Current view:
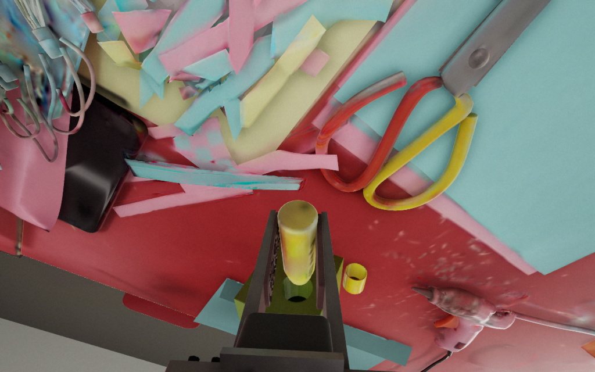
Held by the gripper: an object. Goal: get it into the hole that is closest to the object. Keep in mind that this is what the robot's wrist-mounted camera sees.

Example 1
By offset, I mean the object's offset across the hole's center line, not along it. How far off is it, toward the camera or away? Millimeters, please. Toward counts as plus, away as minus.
+4.5 mm
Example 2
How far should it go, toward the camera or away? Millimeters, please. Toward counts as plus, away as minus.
-4.5 mm
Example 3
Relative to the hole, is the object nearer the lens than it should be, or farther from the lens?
Nearer
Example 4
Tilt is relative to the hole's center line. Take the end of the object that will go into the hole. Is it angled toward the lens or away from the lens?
Away from the lens
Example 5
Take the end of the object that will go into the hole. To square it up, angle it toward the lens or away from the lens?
Toward the lens
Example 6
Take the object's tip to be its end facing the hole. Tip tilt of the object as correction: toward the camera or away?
As correction, the tip should be tilted 11° toward the camera.
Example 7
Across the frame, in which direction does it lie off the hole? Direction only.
right
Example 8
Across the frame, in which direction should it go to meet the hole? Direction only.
left
